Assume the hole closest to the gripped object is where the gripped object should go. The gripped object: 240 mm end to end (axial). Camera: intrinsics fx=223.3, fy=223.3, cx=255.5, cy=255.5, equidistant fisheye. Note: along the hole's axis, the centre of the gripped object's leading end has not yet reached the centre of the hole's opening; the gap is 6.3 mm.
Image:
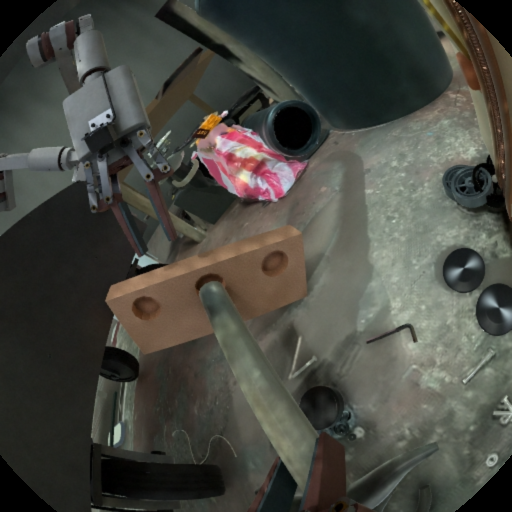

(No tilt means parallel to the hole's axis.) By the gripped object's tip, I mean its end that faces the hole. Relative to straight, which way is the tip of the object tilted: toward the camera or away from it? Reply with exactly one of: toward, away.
toward
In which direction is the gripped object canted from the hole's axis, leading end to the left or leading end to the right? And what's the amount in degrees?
5 degrees left
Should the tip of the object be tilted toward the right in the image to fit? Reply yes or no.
yes
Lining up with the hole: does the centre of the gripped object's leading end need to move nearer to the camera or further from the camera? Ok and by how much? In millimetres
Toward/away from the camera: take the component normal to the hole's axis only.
0.2 mm nearer
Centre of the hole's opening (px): [210, 287]
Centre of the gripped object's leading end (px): [211, 290]
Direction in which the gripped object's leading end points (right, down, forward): [-0.43, -0.55, 0.72]
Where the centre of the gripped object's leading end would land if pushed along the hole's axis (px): [210, 287]
